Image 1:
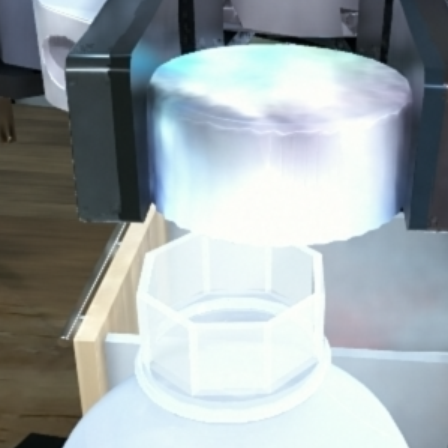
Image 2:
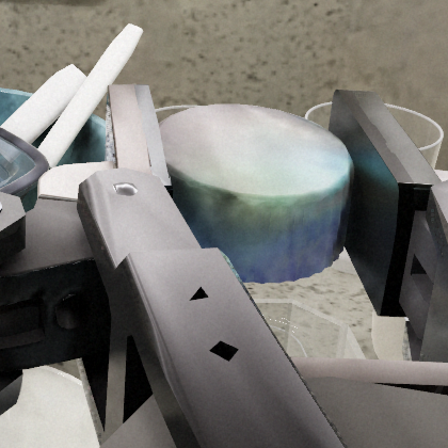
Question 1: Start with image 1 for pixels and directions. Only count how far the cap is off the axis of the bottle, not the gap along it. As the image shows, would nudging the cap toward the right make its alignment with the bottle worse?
Yes

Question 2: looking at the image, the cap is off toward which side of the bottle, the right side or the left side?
the right side

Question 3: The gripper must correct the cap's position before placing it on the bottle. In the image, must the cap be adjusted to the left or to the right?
To the left

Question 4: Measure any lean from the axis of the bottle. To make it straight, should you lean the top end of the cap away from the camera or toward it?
toward

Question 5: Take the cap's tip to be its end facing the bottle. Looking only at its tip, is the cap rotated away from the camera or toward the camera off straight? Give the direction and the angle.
Toward the camera, 4°

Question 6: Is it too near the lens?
Yes
